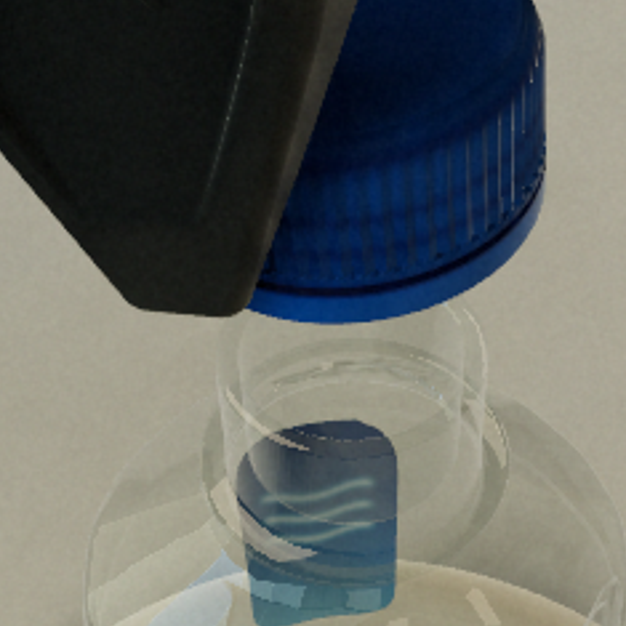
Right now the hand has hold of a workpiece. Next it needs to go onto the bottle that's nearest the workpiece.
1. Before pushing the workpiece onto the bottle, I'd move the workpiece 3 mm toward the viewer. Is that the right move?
Not yet. That move goes the wrong way. Swing the workpiece's rear end 4° to the right and 2° toward the viewer, pivoting on its leading end. Move the workpiece 3 mm away from the viewer. Then slide it straight on.
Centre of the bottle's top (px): (350, 349)
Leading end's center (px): (351, 190)
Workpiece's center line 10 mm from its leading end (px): (340, 91)
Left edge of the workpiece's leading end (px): (163, 205)
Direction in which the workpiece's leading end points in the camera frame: [0.12, 0.66, 0.75]
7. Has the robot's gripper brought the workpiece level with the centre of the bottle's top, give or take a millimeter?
No
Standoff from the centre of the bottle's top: 23 mm
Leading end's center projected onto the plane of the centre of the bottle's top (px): (354, 371)
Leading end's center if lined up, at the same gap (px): (346, 167)
